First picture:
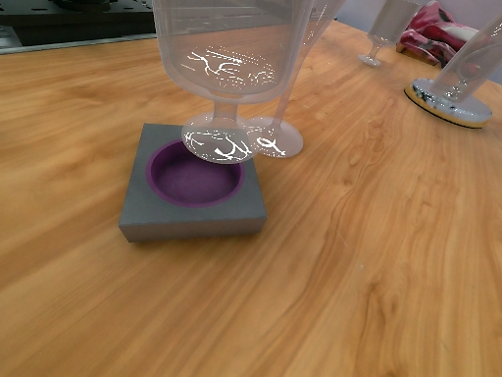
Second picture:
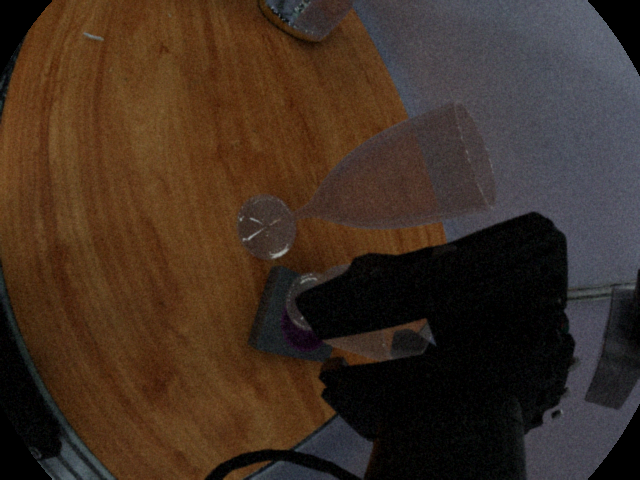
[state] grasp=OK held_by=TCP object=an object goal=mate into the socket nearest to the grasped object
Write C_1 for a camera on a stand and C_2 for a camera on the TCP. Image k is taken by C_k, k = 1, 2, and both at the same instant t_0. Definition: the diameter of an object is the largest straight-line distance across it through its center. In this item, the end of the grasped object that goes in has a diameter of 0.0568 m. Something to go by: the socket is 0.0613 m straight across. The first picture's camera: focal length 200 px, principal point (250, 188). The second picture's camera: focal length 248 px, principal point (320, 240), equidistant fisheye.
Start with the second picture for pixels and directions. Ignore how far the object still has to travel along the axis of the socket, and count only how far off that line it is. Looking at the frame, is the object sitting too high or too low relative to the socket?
Too high

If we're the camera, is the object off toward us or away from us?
toward us

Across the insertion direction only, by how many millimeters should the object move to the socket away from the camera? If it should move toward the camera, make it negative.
+14 mm
